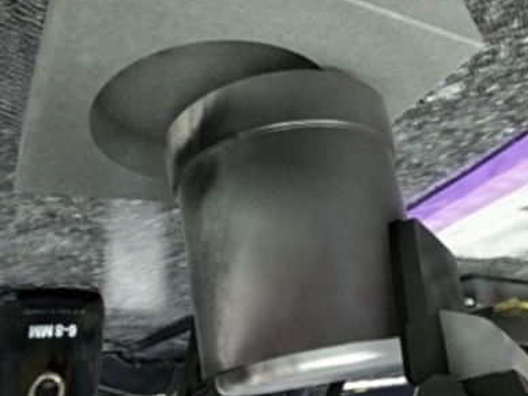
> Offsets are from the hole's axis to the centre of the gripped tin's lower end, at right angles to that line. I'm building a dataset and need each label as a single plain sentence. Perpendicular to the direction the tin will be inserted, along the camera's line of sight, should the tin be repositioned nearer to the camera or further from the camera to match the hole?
It should be repositioned nearer to the camera.
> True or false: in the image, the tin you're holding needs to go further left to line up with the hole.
True
